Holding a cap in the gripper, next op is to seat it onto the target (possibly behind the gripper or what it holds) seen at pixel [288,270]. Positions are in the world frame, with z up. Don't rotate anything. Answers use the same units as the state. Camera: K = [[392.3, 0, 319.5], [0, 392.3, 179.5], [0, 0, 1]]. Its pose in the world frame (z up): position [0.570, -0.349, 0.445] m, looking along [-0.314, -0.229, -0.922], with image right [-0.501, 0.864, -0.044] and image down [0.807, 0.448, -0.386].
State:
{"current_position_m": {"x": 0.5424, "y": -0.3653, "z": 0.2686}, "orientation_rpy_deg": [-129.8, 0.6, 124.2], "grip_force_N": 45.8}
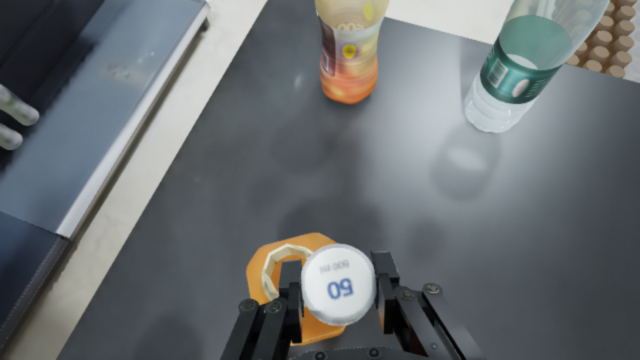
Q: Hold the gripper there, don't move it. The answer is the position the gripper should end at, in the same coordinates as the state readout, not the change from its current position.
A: {"x": 0.5424, "y": -0.3653, "z": 0.2686}
